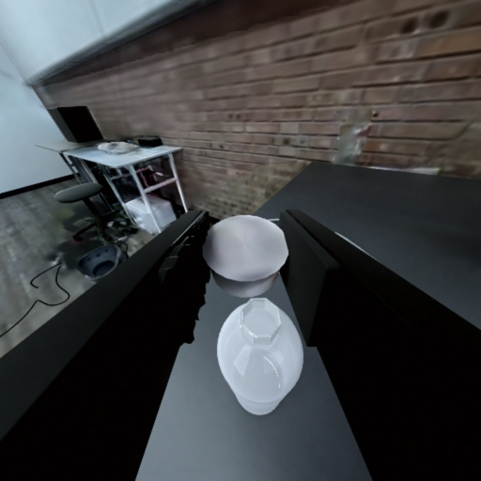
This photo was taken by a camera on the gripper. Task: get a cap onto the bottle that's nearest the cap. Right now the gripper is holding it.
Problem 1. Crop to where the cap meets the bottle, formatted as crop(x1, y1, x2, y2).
crop(180, 230, 320, 370)
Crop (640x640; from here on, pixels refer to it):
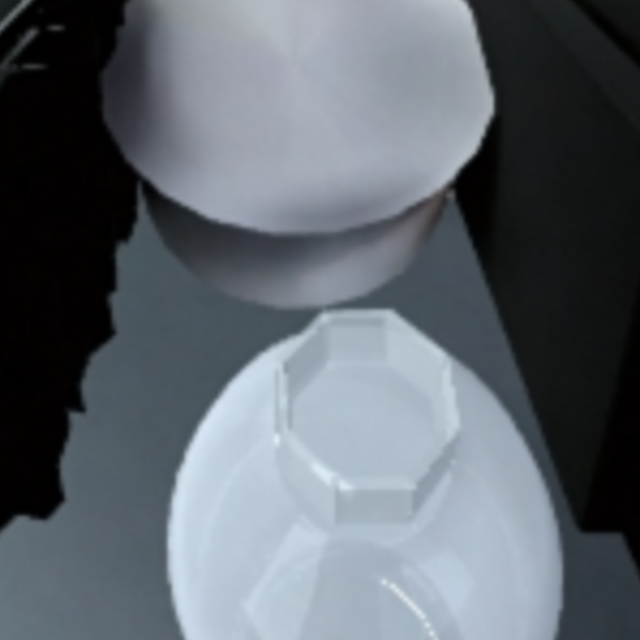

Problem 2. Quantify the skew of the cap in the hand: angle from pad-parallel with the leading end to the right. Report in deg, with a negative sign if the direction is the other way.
0
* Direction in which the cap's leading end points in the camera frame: [0.01, 0.67, 0.74]
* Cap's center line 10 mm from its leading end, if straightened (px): x=289, y=92
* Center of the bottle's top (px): x=364, y=391
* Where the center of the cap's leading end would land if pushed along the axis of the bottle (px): x=308, y=366

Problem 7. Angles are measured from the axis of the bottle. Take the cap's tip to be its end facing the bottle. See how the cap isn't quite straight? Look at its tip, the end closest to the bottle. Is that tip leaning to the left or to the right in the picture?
Left

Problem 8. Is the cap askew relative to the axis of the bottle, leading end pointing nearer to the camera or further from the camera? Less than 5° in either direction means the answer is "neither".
Further
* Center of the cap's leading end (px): x=294, y=161

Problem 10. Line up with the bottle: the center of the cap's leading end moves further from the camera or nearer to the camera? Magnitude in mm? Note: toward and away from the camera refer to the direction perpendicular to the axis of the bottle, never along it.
3.4 mm nearer

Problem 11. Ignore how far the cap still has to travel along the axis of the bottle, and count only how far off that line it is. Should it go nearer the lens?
Yes
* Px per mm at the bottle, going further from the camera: 7.2
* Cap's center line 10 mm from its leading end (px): x=295, y=102

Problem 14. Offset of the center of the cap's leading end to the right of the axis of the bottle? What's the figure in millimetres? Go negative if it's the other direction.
-7.9

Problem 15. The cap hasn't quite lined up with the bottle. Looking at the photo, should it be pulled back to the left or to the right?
It should be pulled back to the right.
